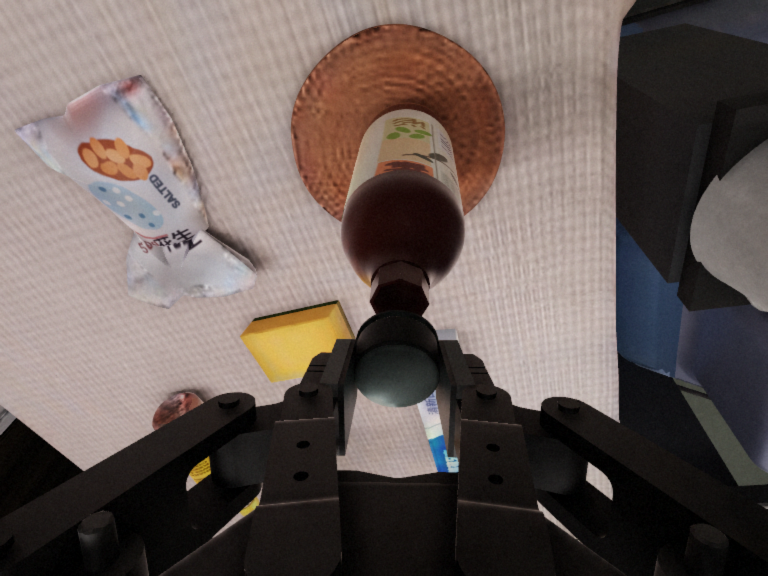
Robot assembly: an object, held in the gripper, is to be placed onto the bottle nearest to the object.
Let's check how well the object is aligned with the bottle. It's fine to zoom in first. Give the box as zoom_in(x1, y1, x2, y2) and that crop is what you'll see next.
zoom_in(310, 230, 510, 430)
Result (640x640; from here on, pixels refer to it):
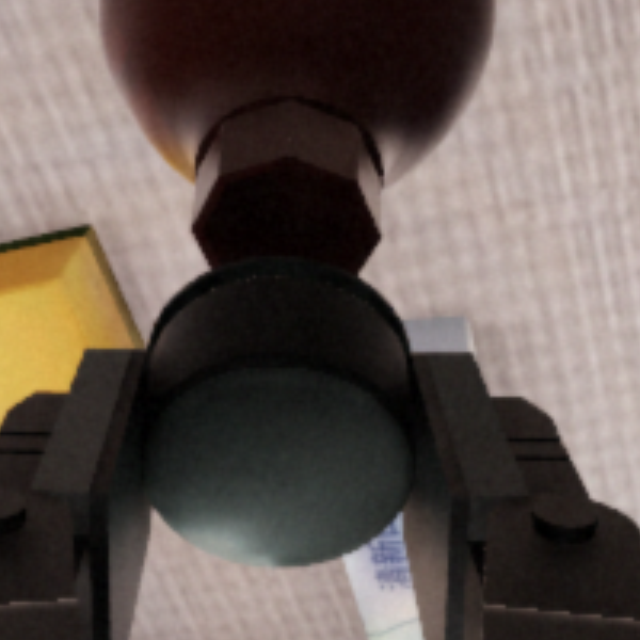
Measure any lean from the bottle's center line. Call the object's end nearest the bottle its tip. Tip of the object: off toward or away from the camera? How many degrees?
Away, 5°
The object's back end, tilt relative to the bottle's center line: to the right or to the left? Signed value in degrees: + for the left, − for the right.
-1
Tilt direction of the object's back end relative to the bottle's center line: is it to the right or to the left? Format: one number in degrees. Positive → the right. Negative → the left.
1
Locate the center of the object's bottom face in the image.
(278, 364)
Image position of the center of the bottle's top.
(285, 233)
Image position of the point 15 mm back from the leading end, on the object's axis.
(277, 456)
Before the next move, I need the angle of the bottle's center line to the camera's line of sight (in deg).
38°
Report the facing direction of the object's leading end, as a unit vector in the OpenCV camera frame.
[0.03, -0.53, 0.85]
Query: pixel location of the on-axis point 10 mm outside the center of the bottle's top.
(283, 285)
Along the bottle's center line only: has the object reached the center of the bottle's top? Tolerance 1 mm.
no
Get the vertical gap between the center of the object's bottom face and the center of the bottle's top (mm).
23.5 mm
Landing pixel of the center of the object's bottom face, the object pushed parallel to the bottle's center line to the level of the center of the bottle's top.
(284, 234)
